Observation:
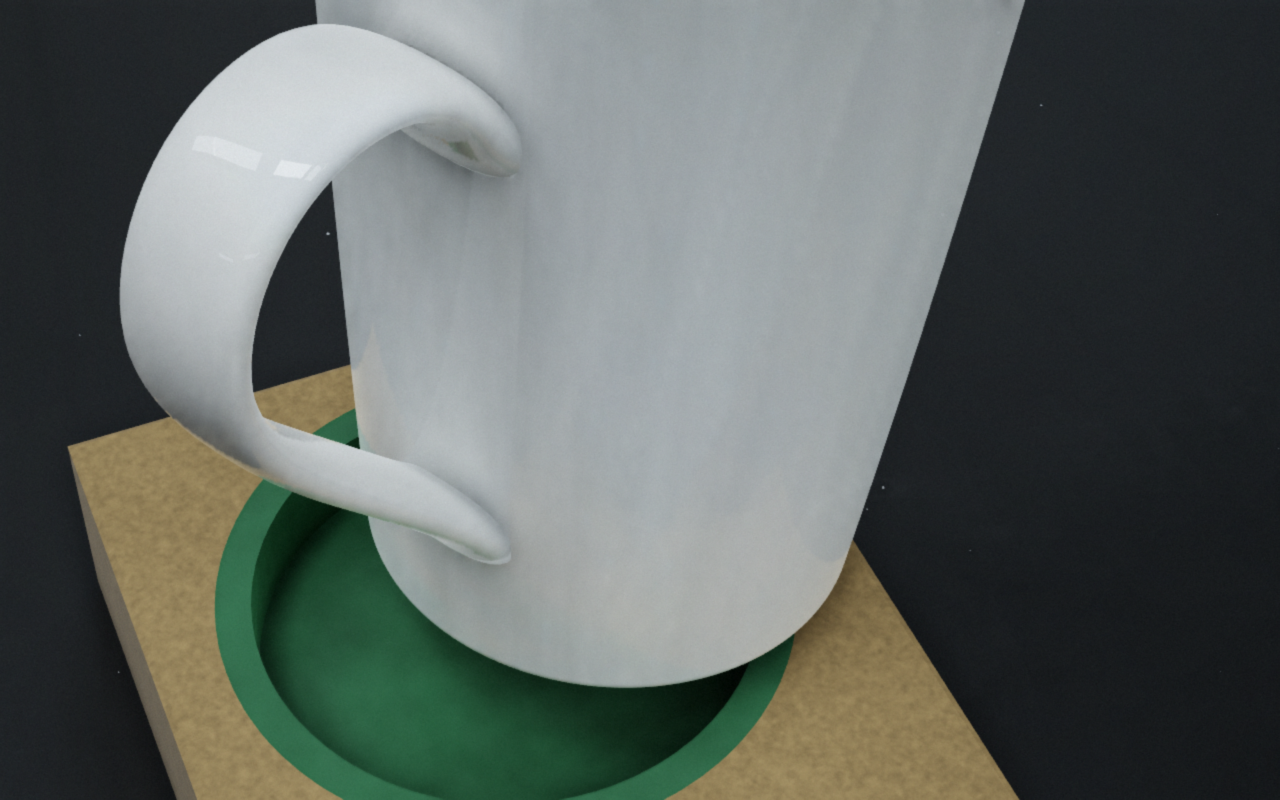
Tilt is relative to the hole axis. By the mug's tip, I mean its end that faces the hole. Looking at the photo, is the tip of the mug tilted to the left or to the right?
To the left.

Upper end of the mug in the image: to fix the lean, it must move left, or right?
left

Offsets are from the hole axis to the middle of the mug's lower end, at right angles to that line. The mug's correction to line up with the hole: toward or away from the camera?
Toward

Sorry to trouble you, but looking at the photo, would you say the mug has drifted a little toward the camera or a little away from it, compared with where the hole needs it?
away

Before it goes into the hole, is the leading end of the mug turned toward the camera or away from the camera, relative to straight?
toward

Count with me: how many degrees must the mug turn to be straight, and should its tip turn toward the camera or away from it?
5 degrees, away from the camera.

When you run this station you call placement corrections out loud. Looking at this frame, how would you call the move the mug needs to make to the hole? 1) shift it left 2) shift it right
1

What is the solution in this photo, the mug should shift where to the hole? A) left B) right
A
